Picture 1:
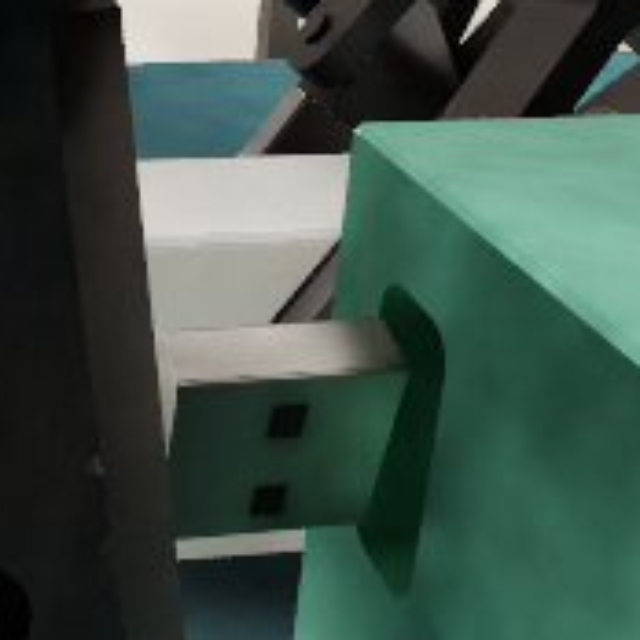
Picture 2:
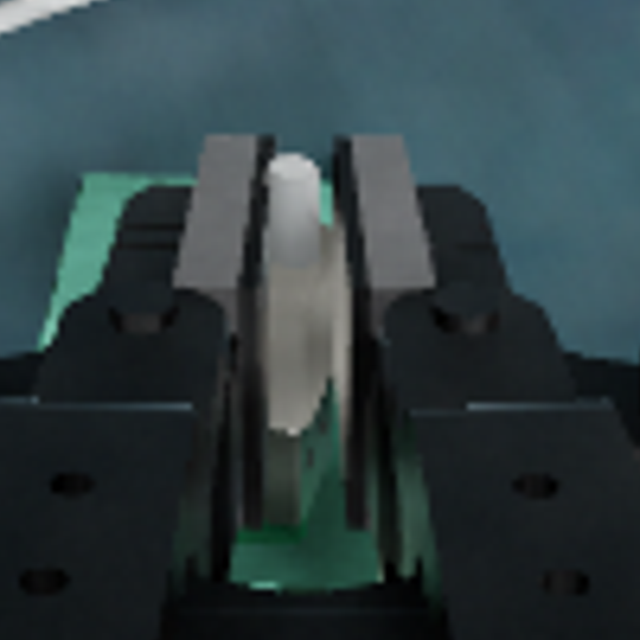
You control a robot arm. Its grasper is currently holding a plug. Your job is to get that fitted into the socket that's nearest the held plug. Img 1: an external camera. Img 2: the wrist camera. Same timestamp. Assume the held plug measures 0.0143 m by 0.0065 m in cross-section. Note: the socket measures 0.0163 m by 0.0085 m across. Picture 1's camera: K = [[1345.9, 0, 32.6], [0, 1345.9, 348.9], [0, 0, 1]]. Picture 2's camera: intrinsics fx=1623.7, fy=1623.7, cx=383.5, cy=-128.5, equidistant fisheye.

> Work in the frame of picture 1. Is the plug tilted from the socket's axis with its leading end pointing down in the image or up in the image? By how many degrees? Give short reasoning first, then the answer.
Leading end at (370, 423)
10 mm back along its center line: (192, 437)
If it were straight, that would be at (191, 434)
The difference has a component of 3.5 px down in the image
At about 18.66 px/mm, that's 3.5 / 18.66 = 0.2 mm
Its back end leans asin(0.2 / 10) = 1° that way, so its leading end points up in the image
Answer: 1° up
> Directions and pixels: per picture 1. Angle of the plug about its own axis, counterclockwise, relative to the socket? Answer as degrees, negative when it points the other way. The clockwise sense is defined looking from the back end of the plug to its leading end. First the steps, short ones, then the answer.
Across its leading end, its midline runs from (356, 395) to (384, 452)
Matched to the socket, that would run from (355, 404) to (386, 443)
So it's rolled about 15° clockwise
Answer: -15
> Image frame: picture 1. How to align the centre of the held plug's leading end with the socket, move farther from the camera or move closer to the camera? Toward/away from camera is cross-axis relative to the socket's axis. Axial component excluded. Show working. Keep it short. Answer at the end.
Picture 1: leading end at (370, 423), socket at (395, 442)
Picture 2: leading end at (294, 485), socket at (266, 489)
Let g be the gap along the axis, d the offset away from picture 1's camera, and s the offset downward in picture 1
s ≈ -1.1 mm
In picture 1 it looks 1.3 mm out along the axis: 0.93 g + 0.38 d = 1.3
In picture 2 it looks 2.8 mm across the axis (right is positive): 0.87 d - 0.49 s = 2.8
Solving: g = 0.3 mm, d = 2.6 mm
Answer: closer
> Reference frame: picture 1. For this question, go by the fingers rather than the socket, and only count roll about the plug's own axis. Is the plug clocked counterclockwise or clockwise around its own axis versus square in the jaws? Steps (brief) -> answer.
Across its leading end, its midline runs from (356, 395) to (384, 452)
Square in the fingers, that would run from (354, 404) to (386, 443)
So it's rolled about 16° clockwise
Answer: clockwise
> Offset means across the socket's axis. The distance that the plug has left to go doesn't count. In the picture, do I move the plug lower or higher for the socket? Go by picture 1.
Move it lower in the picture.
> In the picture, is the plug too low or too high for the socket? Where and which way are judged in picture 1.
It's too high in the picture.
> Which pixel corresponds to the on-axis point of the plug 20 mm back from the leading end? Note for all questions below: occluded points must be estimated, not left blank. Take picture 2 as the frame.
(293, 323)
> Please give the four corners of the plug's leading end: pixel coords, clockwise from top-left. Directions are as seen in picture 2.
(289, 445), (332, 453), (300, 528), (255, 519)
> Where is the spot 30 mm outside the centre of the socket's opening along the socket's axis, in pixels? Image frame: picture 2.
(268, 238)
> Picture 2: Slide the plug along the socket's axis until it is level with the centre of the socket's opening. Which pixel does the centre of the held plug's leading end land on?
(294, 487)
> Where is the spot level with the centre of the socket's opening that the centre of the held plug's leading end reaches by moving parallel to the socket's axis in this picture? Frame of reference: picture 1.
(375, 423)
